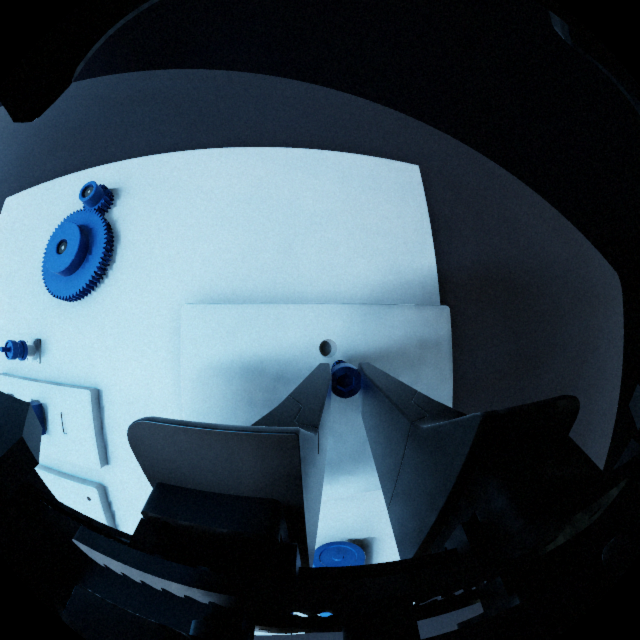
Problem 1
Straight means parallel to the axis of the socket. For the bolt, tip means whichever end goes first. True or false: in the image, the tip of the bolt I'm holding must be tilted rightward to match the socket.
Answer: False

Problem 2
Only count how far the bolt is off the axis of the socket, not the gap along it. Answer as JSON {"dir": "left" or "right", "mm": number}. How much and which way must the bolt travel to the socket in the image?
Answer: {"dir": "left", "mm": 3.7}

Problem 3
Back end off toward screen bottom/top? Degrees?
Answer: Toward screen bottom, 7.8°

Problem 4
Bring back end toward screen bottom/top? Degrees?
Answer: Toward screen top, 7.8°

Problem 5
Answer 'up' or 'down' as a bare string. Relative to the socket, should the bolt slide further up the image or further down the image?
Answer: up

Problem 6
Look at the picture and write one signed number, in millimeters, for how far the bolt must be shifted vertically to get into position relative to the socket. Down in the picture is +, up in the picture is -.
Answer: -9.4 mm
